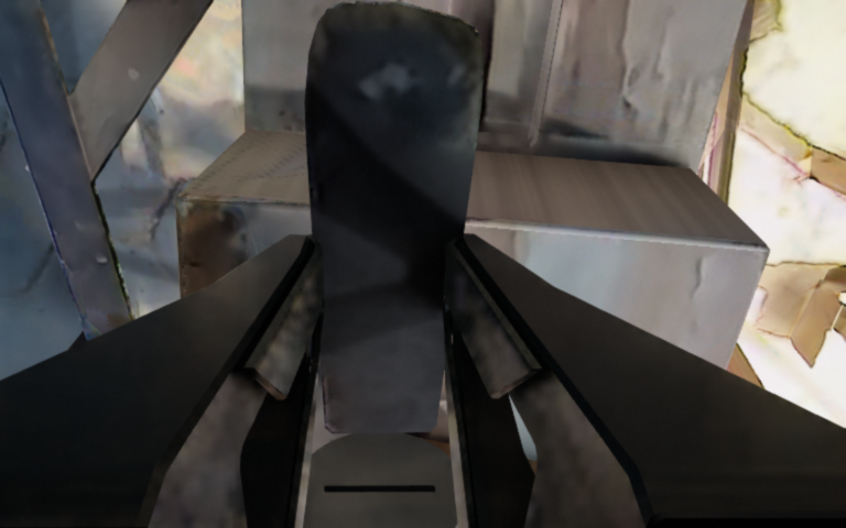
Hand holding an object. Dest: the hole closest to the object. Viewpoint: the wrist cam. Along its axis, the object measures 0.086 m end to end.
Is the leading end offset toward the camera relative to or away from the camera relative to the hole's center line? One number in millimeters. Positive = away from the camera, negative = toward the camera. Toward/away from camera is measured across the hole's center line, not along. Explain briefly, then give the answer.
Leading end at (380,431), hole at (379,488)
Gap along the axis ≈ 19.3 mm
Pushed straight in, it lands at (378,501)
Its miss has a component of 12.6 px toward the camera
Scale that way ≈ 3.47 px/mm
Offset = 12.6 / 3.47 = 3.6 mm
Answer: -3.6
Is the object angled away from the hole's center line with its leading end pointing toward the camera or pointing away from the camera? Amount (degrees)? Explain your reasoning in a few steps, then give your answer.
If it were straight, the object would be seen about 49° from end-on
It's seen about 39° from end-on
Its rear end leans 49 - 39 = 10° toward the camera, so its leading end points away from the camera
Answer: away, 10 deg
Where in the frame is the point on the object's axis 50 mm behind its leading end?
(388,230)
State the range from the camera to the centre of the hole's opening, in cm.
16.5 cm
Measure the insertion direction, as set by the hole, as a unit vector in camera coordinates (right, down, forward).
[-0.05, 0.88, 0.46]
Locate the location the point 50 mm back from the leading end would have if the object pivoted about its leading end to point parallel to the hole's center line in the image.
(387,203)
